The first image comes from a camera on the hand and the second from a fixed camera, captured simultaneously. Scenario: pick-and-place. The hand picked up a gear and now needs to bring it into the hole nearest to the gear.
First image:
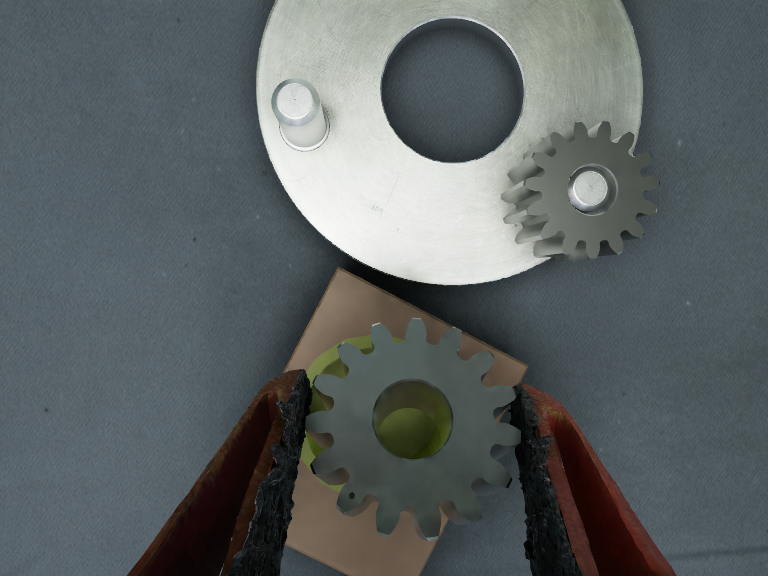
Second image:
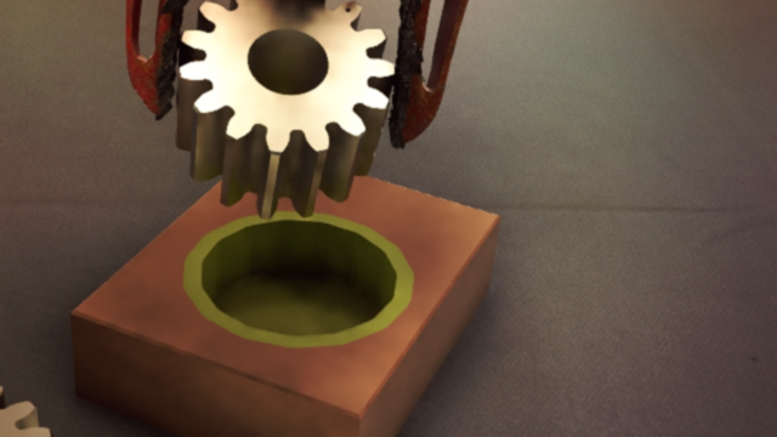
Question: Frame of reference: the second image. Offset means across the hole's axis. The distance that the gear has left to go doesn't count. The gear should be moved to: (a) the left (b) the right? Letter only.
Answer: b
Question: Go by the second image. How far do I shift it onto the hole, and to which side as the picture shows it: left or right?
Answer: 7 mm to the right
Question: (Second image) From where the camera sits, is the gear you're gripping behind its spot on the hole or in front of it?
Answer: In front
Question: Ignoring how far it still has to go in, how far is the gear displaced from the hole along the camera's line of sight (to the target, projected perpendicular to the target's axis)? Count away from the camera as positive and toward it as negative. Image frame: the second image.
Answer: -6 mm
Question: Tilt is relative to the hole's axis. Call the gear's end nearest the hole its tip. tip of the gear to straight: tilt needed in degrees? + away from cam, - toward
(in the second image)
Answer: -27°
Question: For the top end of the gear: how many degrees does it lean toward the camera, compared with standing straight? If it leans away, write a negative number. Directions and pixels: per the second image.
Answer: +27°
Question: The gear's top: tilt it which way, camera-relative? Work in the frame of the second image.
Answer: Away from the camera.
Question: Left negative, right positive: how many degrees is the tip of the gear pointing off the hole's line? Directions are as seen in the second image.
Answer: -4°
